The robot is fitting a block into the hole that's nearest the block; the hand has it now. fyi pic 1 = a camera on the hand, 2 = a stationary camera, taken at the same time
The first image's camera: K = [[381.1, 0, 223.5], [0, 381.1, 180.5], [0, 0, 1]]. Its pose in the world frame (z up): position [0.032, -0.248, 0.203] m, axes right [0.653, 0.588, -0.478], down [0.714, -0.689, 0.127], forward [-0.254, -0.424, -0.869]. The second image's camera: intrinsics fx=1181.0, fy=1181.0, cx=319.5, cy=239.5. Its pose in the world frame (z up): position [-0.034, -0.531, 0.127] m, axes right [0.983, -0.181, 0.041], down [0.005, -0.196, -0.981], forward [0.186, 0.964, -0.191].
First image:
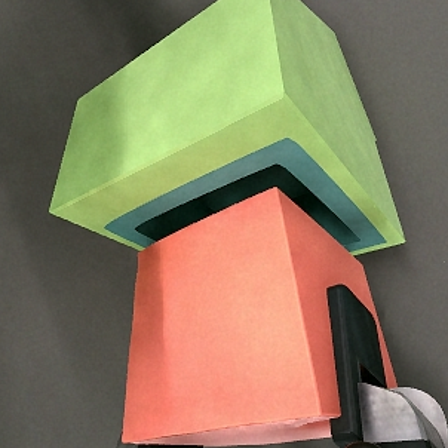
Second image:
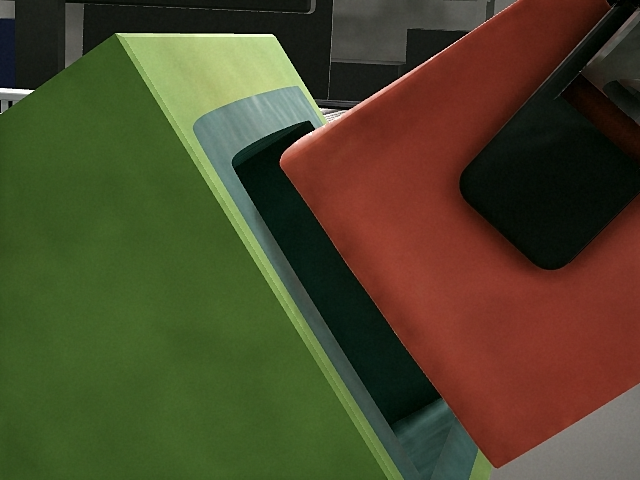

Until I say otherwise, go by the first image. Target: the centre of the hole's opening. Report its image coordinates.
(249, 233)
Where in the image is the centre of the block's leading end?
(250, 257)
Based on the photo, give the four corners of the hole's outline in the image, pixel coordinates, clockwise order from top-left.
(123, 226), (280, 161), (362, 240), (231, 275)
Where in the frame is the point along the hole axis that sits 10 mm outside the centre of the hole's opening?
(251, 259)
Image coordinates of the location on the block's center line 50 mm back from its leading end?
(261, 413)
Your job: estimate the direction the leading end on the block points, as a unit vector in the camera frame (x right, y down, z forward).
[-0.02, -0.79, 0.62]
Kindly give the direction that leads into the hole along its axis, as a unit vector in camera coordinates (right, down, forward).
[-0.02, -0.83, 0.55]
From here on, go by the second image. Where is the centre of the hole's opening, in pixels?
(361, 279)
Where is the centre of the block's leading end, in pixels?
(402, 277)
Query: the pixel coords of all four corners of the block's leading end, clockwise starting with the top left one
(262, 148), (330, 124), (508, 374), (496, 476)
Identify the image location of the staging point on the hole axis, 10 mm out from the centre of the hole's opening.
(405, 254)
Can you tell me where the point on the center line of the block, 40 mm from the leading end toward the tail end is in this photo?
(583, 154)
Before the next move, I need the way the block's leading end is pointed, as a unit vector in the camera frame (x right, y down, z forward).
[-0.79, 0.56, 0.24]
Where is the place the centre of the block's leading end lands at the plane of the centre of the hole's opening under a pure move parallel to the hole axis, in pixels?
(368, 297)
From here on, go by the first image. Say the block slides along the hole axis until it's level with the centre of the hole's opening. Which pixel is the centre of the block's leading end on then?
(249, 238)
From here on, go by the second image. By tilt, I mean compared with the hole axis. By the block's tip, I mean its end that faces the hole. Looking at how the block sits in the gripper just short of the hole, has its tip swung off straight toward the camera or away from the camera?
Its tip has swung 2° toward the camera.
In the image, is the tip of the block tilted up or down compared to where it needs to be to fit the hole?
down
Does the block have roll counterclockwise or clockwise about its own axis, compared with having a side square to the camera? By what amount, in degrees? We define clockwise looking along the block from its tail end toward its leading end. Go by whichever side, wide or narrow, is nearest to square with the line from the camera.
counterclockwise, 5°
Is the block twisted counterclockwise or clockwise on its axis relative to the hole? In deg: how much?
counterclockwise, 1°
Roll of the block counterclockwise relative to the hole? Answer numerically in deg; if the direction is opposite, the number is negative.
1
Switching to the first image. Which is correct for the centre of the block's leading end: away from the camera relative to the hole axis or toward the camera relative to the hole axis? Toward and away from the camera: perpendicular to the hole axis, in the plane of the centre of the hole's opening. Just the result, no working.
away
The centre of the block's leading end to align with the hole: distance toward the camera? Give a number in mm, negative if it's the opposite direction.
4.0
